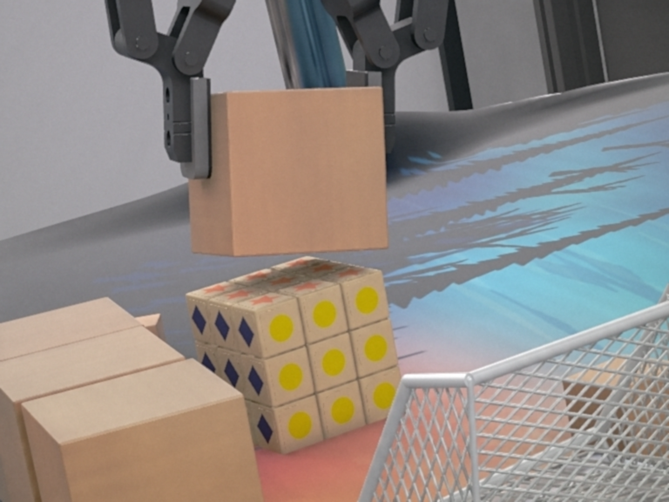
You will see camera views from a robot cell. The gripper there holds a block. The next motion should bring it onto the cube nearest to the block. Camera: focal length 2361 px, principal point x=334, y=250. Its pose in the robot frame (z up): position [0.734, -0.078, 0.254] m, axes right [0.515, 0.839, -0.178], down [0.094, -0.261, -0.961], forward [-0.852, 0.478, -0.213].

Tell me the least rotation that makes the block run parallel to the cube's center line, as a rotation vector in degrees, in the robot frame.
[12, 5, 0]
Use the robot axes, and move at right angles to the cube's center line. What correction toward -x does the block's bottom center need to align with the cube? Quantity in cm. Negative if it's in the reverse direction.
0.20
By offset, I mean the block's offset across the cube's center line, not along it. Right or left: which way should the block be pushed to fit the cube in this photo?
It should be pushed to the left.
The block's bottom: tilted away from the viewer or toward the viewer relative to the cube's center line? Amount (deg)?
Toward, 9.8°
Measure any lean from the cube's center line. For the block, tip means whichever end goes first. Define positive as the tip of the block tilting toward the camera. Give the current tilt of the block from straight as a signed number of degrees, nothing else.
9.8
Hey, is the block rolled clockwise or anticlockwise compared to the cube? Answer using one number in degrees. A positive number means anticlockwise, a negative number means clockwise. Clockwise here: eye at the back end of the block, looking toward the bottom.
-12.1
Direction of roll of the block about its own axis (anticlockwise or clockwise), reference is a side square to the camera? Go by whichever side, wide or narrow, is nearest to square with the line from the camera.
Anticlockwise
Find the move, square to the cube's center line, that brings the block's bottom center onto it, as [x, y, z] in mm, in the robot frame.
[-2.0, -3.8, 0.0]
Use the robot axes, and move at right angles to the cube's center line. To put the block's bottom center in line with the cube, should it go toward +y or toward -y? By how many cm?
-y, 0.38 cm
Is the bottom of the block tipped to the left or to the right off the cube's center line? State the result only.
Left
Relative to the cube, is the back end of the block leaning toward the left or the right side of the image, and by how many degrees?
Toward the right side, 8.3 degrees
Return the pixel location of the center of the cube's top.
x=282, y=280
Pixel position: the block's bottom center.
x=288, y=251
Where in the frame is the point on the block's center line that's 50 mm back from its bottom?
x=282, y=118
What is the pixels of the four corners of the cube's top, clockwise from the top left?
x=183, y=293, x=307, y=254, x=383, y=268, x=254, y=309
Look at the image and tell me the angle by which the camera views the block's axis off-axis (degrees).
87.8°
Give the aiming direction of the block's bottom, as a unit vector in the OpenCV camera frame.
[0.04, 1.00, 0.04]
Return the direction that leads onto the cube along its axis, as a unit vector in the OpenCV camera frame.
[0.18, 0.96, 0.21]
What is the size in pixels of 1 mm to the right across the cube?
2.7
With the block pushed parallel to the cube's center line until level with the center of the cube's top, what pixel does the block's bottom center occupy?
x=293, y=278
